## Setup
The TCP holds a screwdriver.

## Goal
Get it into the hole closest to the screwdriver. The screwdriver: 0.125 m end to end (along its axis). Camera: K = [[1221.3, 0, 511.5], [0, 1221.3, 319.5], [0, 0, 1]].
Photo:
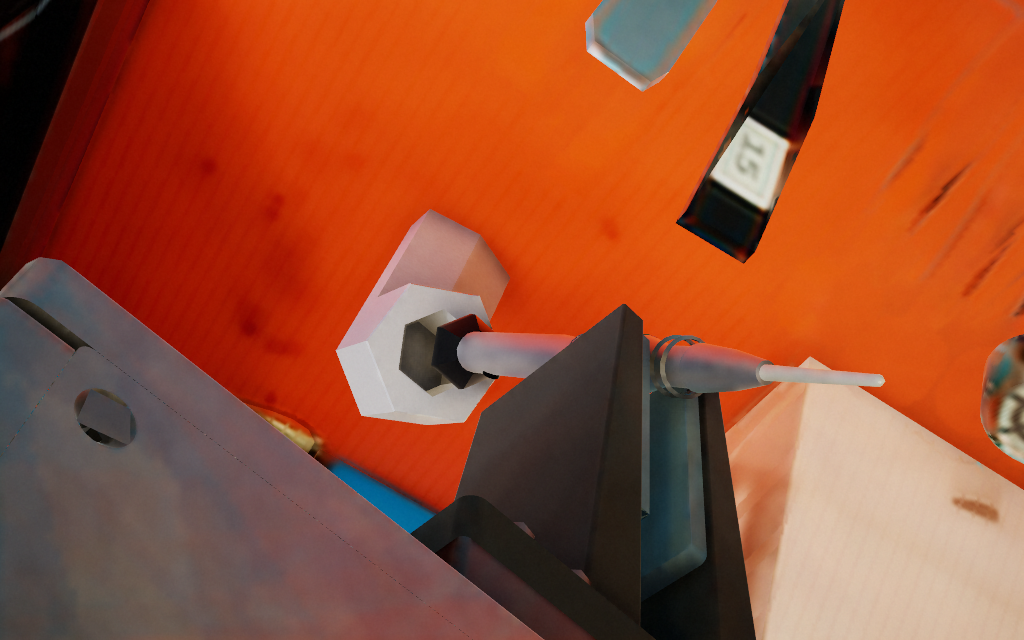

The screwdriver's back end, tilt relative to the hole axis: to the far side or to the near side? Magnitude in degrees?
Far side, 1 degree
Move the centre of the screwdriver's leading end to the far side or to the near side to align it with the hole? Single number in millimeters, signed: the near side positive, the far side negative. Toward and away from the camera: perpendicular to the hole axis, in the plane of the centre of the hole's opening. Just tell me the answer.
+4
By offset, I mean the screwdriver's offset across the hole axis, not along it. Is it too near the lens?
No
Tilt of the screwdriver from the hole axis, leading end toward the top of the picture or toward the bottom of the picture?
Up
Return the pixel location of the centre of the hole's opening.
[438, 352]
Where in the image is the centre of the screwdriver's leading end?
[463, 351]
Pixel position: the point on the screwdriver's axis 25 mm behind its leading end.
[513, 354]
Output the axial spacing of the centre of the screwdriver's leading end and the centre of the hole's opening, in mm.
3 mm
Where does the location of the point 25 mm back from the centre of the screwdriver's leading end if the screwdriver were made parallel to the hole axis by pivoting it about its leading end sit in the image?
[508, 340]
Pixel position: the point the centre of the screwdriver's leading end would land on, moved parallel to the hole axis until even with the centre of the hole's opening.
[458, 352]
